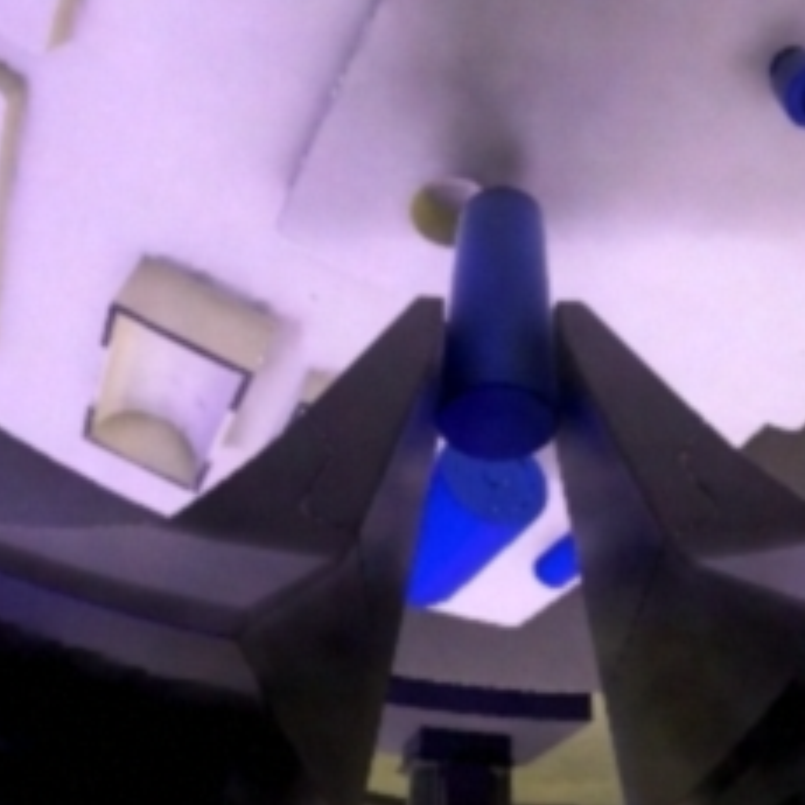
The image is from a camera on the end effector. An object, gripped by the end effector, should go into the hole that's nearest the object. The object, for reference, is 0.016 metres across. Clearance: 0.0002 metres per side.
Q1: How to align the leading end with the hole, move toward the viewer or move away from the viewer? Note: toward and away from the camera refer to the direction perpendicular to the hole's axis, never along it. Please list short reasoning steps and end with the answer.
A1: Leading end at (501, 222), hole at (451, 213)
Gap along the axis ≈ 10.5 mm
Pushed straight in, it lands at (501, 193)
Its miss has a component of 23.6 px toward the viewer
Scale that way ≈ 4.23 px/mm
Offset = 23.6 / 4.23 = 5.6 mm
Answer: away
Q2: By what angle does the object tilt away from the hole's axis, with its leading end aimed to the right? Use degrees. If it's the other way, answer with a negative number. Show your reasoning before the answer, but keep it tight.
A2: Leading end at (501, 222)
30 mm back along its center line: (499, 328)
If it were straight, that would be at (501, 329)
The difference has a component of 2.6 px to the left
At about 6.68 px/mm, that's 2.6 / 6.68 = 0.4 mm
Its tail end leans asin(0.4 / 30) = 1° that way, so its leading end points to the right
Answer: 1
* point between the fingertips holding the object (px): (488, 327)
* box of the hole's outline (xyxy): [410, 177, 493, 247]
